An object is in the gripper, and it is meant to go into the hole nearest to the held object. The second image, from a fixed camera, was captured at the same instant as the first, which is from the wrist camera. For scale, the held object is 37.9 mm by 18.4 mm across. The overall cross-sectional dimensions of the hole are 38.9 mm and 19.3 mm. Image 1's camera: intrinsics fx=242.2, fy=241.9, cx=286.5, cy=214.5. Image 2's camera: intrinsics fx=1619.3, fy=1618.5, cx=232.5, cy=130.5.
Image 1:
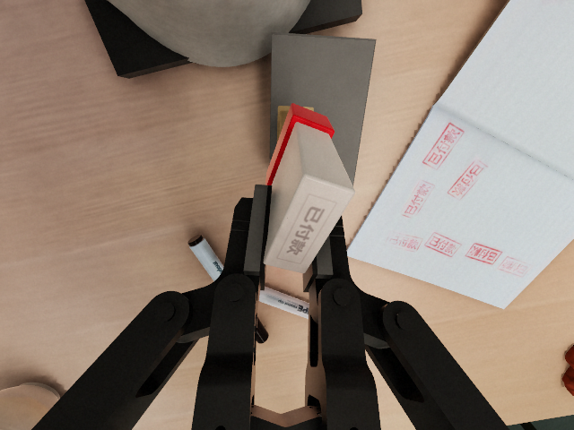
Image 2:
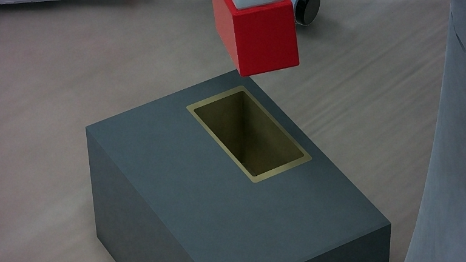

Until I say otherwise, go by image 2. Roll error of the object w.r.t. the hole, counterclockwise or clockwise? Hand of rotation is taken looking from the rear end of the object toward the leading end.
clockwise
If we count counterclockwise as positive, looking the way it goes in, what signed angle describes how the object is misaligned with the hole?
-17°
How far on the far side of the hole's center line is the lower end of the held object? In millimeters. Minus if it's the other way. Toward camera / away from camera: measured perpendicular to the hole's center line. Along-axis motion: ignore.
-1.2
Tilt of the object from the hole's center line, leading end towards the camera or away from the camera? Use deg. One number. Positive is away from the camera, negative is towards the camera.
-13
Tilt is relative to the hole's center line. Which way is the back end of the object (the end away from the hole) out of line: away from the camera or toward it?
Away from the camera
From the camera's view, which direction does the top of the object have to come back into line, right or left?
Right
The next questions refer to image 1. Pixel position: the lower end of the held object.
(294, 146)
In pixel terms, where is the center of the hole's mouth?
(293, 143)
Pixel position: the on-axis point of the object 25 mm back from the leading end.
(297, 168)
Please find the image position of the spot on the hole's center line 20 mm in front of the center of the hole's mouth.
(296, 148)
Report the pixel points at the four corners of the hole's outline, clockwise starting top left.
(279, 110), (311, 112), (306, 174), (278, 173)
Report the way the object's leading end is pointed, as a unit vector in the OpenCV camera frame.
[-0.01, -0.60, 0.80]
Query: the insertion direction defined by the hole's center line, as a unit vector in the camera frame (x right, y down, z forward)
[-0.05, -0.39, 0.92]
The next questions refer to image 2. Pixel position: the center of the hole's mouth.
(248, 132)
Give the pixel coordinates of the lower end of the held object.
(257, 47)
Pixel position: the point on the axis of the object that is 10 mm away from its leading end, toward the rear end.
(253, 18)
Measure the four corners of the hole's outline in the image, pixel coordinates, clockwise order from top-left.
(192, 109), (243, 90), (305, 155), (253, 177)
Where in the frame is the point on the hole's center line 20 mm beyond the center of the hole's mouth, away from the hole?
(247, 84)
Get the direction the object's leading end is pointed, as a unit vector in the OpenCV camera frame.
[0.12, 0.88, 0.47]
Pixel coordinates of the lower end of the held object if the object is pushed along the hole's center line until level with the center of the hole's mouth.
(258, 134)
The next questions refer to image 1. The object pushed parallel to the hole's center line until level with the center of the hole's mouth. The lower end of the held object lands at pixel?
(290, 139)
